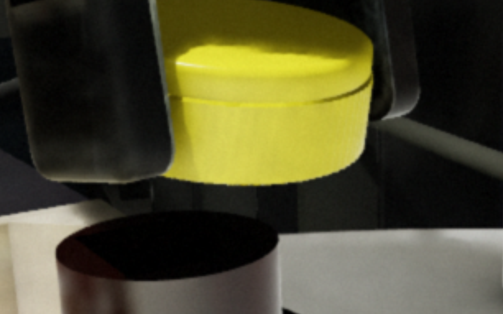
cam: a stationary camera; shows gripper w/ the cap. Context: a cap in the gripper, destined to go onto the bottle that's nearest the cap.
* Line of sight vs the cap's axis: 71 degrees
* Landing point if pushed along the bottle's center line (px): [224, 243]
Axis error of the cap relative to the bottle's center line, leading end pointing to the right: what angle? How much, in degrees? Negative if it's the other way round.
-7
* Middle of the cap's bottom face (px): [218, 129]
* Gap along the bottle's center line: 17 mm
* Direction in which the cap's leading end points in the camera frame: [-0.08, 0.92, 0.39]
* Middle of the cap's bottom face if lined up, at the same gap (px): [159, 129]
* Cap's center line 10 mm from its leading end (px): [224, 58]
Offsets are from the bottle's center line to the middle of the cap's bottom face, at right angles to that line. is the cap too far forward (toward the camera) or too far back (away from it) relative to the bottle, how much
too far forward, 2 mm
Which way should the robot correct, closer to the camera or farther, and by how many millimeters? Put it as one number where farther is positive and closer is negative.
+2 mm
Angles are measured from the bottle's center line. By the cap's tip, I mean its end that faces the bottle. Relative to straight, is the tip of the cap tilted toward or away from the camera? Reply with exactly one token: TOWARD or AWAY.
AWAY
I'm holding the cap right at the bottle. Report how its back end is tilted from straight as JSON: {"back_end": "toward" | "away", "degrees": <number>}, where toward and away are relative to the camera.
{"back_end": "toward", "degrees": 8}
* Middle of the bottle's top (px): [167, 242]
